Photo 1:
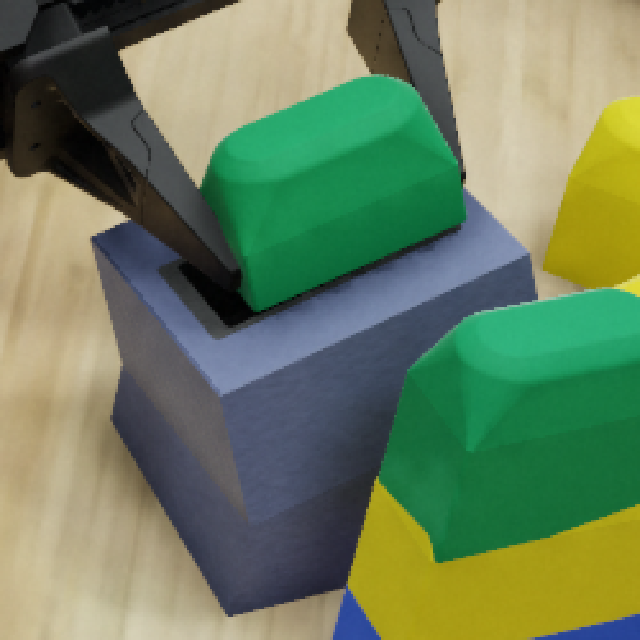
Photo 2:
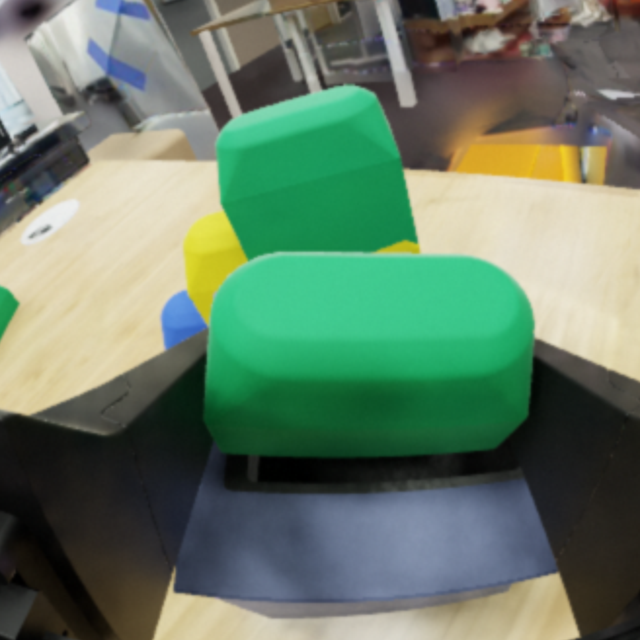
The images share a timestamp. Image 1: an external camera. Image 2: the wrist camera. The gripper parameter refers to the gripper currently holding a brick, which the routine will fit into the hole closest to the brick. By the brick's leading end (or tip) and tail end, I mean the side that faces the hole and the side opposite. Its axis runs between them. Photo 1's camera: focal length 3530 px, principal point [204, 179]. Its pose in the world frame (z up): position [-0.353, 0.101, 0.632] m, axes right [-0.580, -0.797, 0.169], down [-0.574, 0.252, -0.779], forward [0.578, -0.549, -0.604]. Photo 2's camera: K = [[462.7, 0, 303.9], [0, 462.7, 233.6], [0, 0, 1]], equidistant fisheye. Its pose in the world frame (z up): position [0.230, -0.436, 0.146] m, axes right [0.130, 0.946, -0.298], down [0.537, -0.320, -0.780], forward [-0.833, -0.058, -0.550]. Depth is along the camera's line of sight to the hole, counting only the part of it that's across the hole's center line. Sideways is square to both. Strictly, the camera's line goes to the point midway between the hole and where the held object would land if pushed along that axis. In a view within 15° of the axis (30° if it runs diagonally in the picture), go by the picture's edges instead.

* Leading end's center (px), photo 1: [336, 237]
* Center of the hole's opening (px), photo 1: [308, 248]
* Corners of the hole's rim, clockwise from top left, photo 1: [176, 266], [385, 171], [443, 230], [228, 328]
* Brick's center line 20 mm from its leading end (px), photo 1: [325, 177]
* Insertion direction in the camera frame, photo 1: [0.18, 0.78, 0.60]
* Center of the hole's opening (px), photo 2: [387, 417]
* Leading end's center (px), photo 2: [360, 394]
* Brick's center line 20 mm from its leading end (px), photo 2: [369, 353]
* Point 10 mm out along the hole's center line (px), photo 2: [394, 400]
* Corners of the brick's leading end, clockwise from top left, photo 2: [233, 335], [476, 336], [497, 448], [218, 453]
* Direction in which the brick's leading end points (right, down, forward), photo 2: [0.01, 0.70, 0.72]
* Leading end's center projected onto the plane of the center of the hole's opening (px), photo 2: [358, 400]
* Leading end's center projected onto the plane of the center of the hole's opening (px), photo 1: [338, 247]
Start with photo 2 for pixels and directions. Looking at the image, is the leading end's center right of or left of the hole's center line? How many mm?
8 mm left
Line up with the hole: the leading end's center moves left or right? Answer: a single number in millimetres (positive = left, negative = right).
-8
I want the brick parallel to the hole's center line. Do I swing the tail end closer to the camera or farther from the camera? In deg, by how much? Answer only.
1° farther
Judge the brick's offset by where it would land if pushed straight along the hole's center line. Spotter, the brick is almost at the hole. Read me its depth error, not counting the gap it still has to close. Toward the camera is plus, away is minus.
-2 mm
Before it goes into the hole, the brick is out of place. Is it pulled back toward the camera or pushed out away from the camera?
Pushed out
